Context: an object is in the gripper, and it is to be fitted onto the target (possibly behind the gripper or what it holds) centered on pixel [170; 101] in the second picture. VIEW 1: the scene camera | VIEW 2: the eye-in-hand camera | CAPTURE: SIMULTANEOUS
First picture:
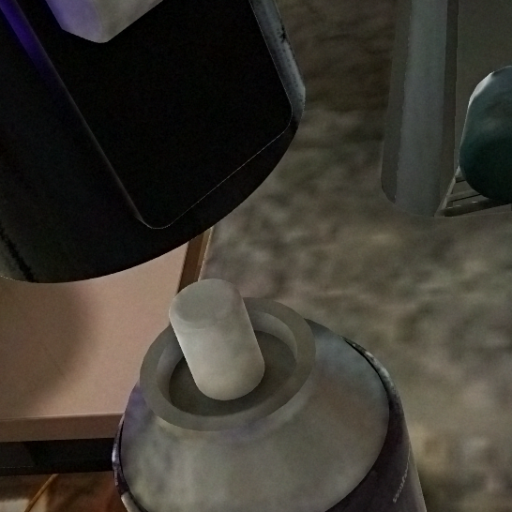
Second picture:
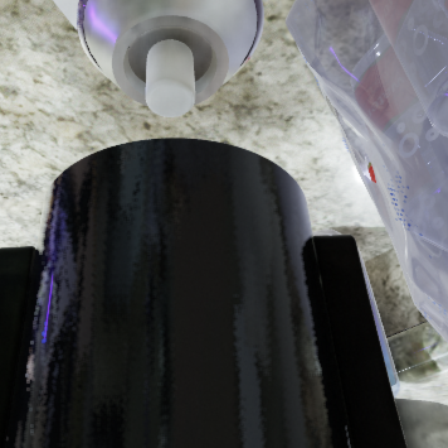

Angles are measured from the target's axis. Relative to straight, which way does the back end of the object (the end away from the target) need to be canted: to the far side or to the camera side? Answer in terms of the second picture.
Camera side
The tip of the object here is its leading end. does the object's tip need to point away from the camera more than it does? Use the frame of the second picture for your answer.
yes
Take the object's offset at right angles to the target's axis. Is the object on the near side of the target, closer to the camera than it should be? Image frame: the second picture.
No
